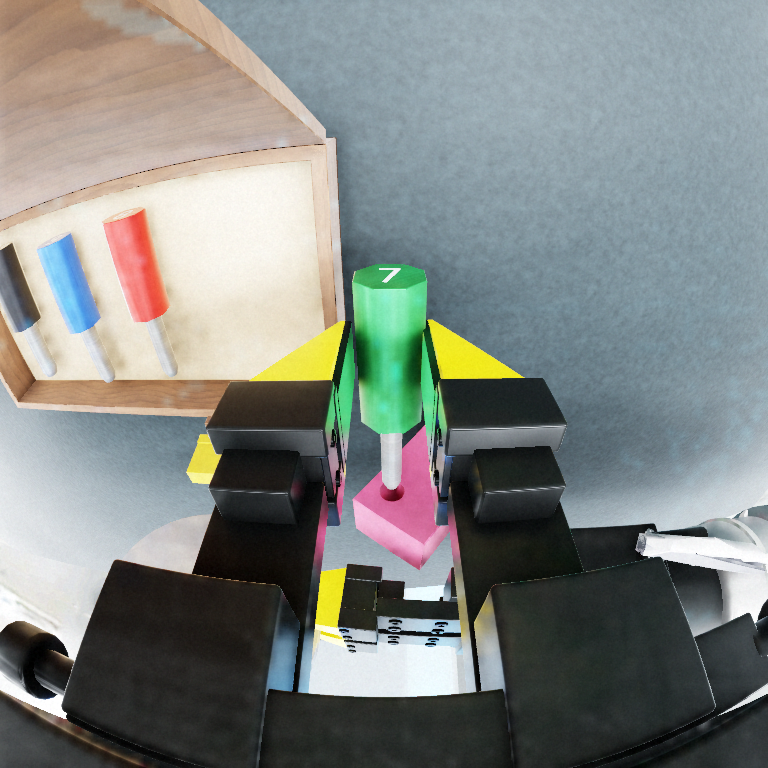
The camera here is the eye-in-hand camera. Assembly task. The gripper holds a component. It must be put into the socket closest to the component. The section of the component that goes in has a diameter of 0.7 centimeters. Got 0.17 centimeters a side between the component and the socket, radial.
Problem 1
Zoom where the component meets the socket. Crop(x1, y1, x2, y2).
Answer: crop(290, 390, 460, 560)
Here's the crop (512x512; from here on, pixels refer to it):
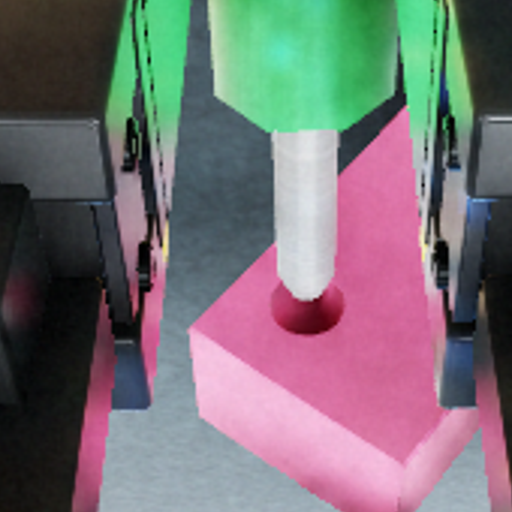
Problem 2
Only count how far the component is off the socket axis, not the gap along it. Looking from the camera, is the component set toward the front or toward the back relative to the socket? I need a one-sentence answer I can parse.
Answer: It is set toward the front.
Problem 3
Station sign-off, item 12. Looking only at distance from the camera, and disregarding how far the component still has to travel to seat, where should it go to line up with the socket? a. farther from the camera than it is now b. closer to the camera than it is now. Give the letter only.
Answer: a
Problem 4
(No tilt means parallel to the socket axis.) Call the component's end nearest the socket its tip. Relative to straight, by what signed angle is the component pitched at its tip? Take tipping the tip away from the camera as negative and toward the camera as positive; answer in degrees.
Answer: +4°
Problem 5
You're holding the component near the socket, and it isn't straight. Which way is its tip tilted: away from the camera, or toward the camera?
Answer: toward
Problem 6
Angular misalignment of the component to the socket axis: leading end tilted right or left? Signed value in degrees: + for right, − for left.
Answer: 1
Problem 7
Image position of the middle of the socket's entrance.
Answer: (307, 304)
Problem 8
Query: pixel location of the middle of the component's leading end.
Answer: (306, 288)
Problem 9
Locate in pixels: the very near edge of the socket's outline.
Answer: (306, 336)
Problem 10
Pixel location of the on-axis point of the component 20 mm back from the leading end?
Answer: (305, 175)
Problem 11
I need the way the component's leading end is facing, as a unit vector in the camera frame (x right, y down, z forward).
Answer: [0.02, 0.81, 0.59]
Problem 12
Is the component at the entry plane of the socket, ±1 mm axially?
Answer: No
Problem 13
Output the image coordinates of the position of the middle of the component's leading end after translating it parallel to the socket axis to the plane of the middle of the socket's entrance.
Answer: (305, 358)
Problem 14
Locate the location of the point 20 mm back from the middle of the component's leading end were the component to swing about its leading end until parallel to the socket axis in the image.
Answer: (308, 184)
